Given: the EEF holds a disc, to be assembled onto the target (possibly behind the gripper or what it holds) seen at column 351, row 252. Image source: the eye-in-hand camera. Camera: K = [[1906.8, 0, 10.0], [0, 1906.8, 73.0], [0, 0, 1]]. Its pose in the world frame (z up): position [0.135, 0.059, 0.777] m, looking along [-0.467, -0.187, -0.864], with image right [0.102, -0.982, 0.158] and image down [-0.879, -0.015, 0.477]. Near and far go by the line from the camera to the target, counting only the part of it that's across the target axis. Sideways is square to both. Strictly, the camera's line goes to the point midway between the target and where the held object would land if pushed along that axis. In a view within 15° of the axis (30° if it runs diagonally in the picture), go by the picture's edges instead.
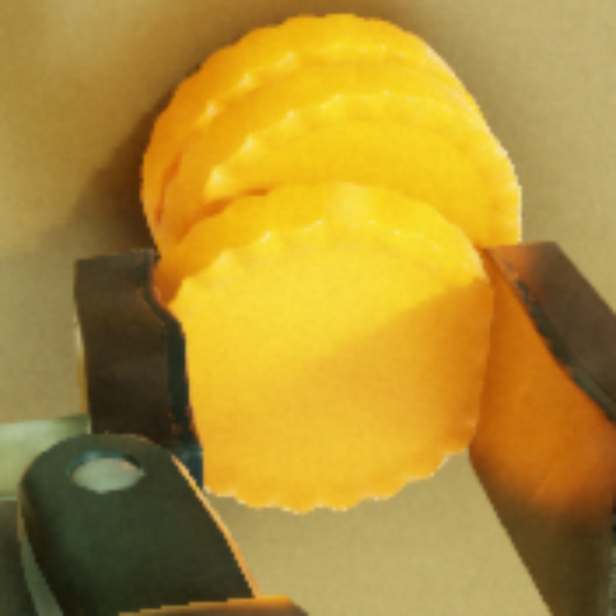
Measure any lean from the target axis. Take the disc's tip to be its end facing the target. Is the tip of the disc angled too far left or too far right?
Too far right
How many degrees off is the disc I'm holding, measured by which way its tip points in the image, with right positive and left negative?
7°
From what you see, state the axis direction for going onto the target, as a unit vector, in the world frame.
[0.00, 0.00, -1.00]
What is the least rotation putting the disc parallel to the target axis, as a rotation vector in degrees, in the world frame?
[7, 3, 0]
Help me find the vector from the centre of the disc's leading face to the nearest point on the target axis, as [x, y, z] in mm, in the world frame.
[6.2, -3.5, 0.0]
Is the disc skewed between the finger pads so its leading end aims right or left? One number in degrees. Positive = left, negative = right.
0
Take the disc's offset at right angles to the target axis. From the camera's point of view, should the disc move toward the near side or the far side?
Toward the near side.
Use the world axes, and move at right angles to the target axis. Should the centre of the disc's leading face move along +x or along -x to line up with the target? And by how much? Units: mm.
6 mm +x
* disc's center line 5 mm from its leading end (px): (320, 364)
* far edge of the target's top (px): (413, 373)
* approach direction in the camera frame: [-0.16, -0.48, 0.86]
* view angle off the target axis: 39°
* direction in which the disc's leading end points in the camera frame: [-0.03, -0.51, 0.86]
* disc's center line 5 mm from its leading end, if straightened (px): (327, 361)
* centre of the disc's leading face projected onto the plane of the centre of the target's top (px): (301, 309)
